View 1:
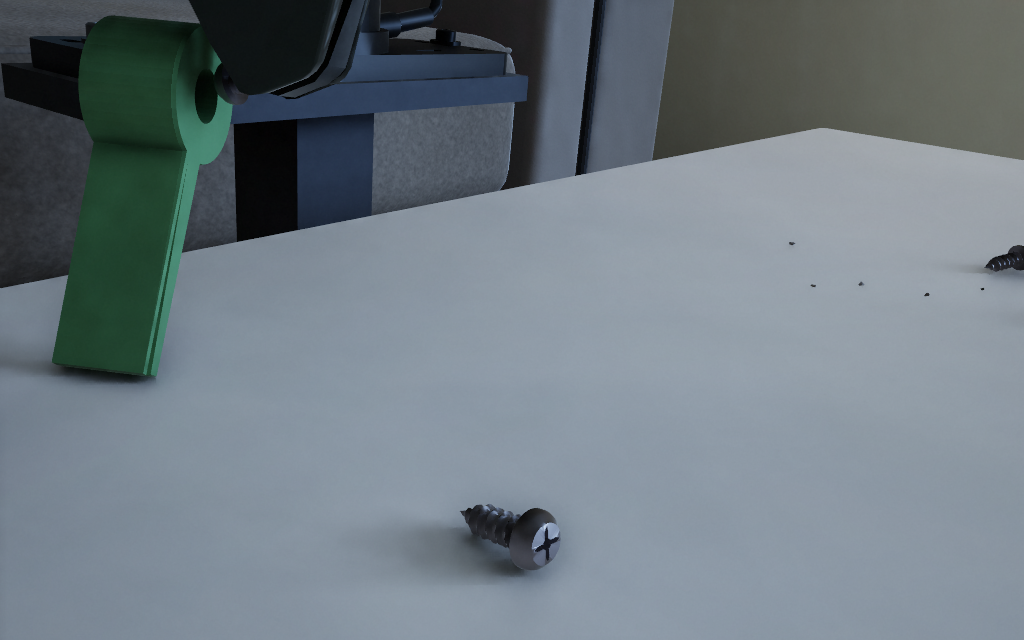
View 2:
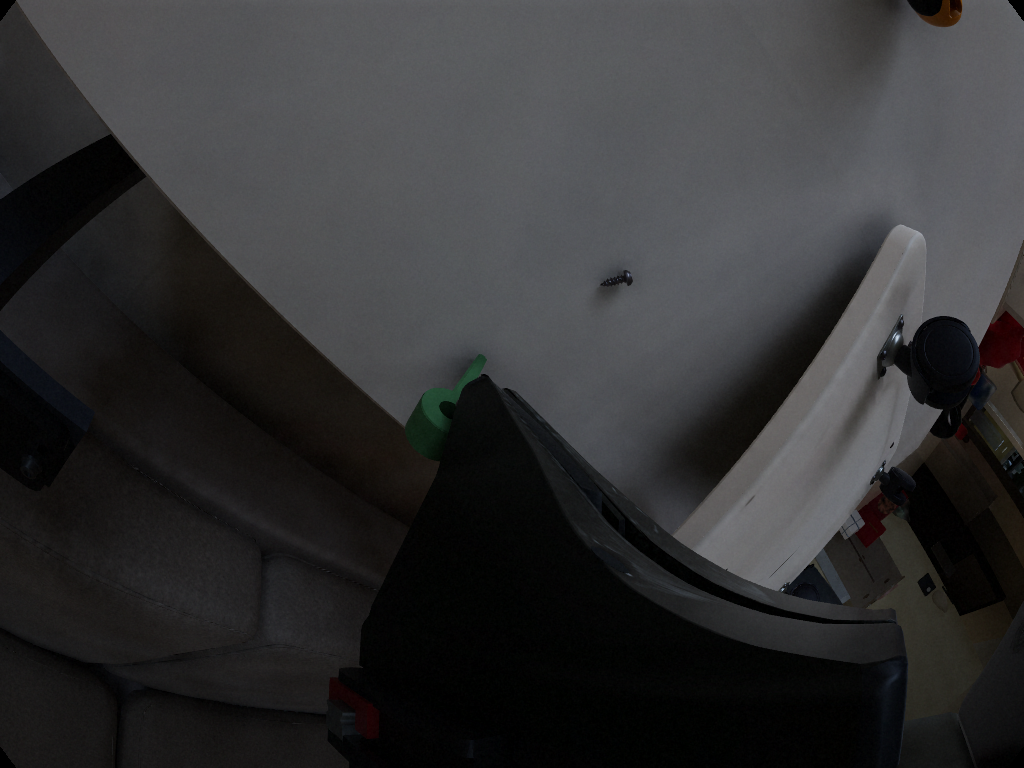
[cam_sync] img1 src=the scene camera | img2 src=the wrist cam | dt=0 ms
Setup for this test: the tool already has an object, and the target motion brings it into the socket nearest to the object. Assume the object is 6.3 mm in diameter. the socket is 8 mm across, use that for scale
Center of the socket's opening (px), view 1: [206, 96]
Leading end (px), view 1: [222, 84]
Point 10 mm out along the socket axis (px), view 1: [272, 102]
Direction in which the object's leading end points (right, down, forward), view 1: [-0.94, 0.05, 0.35]
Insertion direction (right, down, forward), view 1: [-0.99, -0.11, 0.07]
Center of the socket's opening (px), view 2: [450, 410]
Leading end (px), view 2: [460, 409]
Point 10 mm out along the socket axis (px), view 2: [464, 388]
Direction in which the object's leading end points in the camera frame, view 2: [-0.72, 0.44, 0.53]
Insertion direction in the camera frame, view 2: [-0.52, 0.69, 0.50]
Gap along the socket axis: 3.2 mm
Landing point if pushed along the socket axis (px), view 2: [456, 416]
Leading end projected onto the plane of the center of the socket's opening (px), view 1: [201, 82]
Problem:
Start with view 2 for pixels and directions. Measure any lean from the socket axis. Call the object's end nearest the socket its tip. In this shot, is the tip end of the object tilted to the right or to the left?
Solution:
It's tilted to the left.
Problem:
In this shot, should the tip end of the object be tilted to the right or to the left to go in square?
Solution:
It should be tilted to the right.
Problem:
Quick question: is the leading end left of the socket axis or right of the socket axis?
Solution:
Right
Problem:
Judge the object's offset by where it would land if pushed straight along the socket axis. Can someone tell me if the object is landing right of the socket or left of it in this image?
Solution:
It's landing right of it.
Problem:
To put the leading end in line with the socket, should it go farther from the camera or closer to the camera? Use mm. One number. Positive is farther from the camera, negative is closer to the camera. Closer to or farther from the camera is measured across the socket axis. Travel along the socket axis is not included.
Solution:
0.9
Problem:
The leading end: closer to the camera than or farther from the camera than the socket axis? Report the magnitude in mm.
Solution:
Closer, 0.9 mm
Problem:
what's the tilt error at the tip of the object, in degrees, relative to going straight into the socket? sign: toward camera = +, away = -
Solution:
-5.5°
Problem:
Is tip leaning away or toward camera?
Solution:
away
